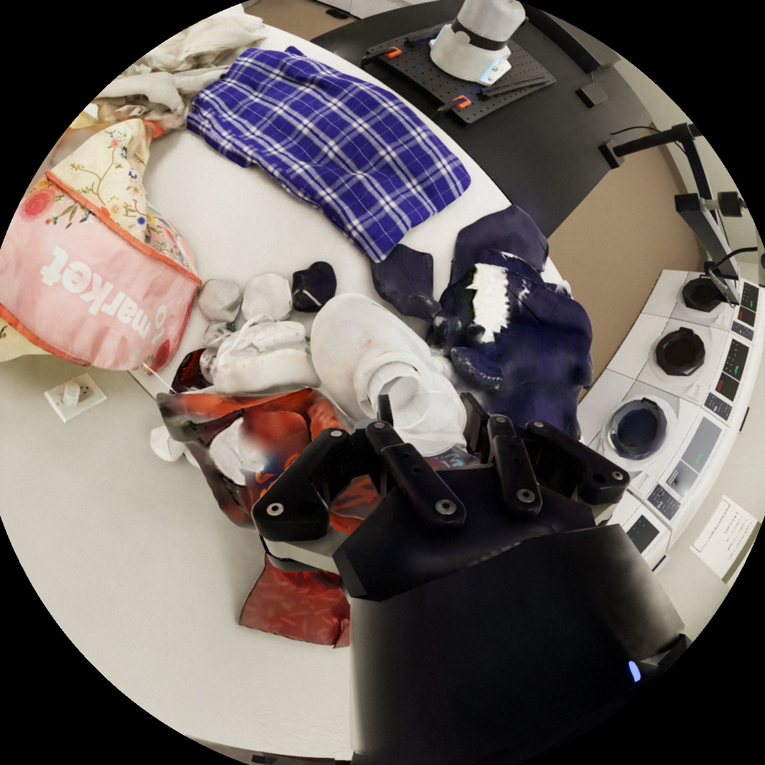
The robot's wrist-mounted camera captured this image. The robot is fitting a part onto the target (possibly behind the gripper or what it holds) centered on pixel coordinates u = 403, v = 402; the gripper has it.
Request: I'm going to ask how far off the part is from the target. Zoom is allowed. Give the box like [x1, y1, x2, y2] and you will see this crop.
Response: [340, 320, 470, 450]
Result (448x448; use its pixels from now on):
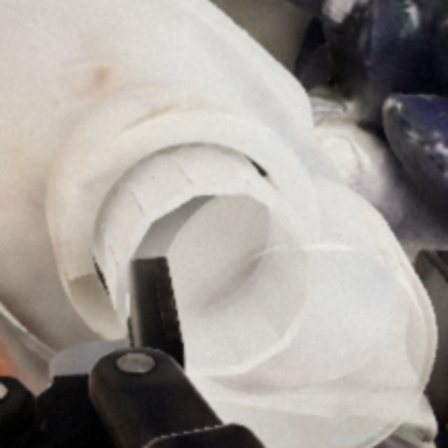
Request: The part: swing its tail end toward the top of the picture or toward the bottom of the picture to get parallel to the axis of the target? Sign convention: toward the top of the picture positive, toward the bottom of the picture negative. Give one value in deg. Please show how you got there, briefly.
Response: Leading end at (282, 293)
20 mm back along its center line: (303, 346)
If it were straight, that would be at (316, 337)
The difference has a component of 7.7 px toward the bottom of the picture
At about 5.54 px/mm, that's 7.7 / 5.54 = 1.4 mm
Its tail end leans asin(1.4 / 20) = 4° that way, so its leading end points toward the top of the picture
Answer: 4
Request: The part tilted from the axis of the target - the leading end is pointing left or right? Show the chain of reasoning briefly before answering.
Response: Leading end at (282, 293)
20 mm back along its center line: (303, 346)
If it were straight, that would be at (316, 337)
The difference has a component of 12.8 px left
At about 5.81 px/mm, that's 12.8 / 5.81 = 2.2 mm
Its tail end leans asin(2.2 / 20) = 6° that way, so its leading end points right
Answer: Right
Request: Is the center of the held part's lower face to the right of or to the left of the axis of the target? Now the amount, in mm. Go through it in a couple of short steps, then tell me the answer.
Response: Leading end at (282, 293), target at (219, 284)
Gap along the axis ≈ 8.2 mm
Pushed straight on, it lands at (270, 277)
Its miss has a component of 51.0 px right
Scale that way ≈ 5.13 px/mm
Offset = 51.0 / 5.13 = 9.9 mm
Answer: 9.9 mm right
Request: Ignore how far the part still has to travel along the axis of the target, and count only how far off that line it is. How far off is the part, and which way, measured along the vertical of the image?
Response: 0.7 mm toward the top
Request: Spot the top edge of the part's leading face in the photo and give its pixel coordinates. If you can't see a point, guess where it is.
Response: (290, 173)
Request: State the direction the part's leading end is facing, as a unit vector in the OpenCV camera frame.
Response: [-0.04, -0.36, 0.93]
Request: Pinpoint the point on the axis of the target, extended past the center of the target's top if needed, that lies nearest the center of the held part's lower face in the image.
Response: (229, 300)
